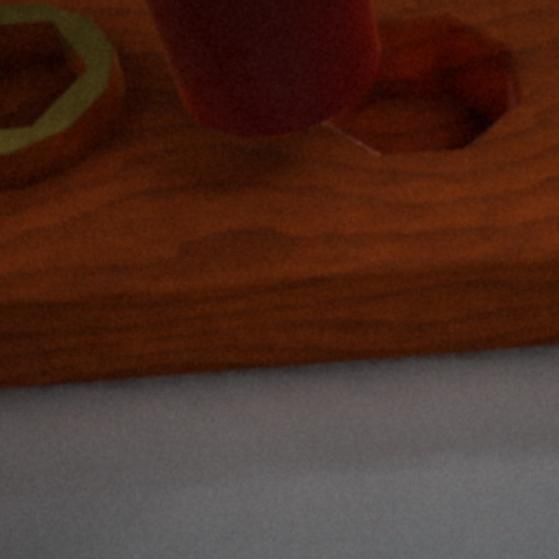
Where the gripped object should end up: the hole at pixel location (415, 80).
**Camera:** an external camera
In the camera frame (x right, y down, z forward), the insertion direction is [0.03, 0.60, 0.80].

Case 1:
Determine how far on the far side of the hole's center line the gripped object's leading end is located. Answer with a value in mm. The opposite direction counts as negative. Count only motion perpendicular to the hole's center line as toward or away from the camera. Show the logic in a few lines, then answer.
Leading end at x=281, y=72, hole at x=415, y=80
Gap along the axis ≈ 12.6 mm
Pushed straight in, it lands at x=294, y=151
Its miss has a component of 59.4 px nearer to the camera
Scale that way ≈ 5.18 px/mm
Offset = 59.4 / 5.18 = 11.5 mm
=> -11.5

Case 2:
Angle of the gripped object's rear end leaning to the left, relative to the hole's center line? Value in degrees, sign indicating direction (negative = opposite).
6

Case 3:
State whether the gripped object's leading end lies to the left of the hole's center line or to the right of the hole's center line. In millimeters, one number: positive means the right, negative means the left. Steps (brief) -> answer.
Leading end at x=281, y=72, hole at x=415, y=80
Gap along the axis ≈ 12.6 mm
Pushed straight in, it lands at x=294, y=151
Its miss has a component of 127.2 px to the left
Scale that way ≈ 7.69 px/mm
Offset = 127.2 / 7.69 = 16.5 mm
=> -16.5
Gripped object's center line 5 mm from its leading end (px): x=271, y=38
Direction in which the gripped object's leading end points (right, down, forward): [0.13, 0.59, 0.80]
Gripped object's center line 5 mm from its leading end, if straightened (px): x=275, y=37
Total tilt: 6°
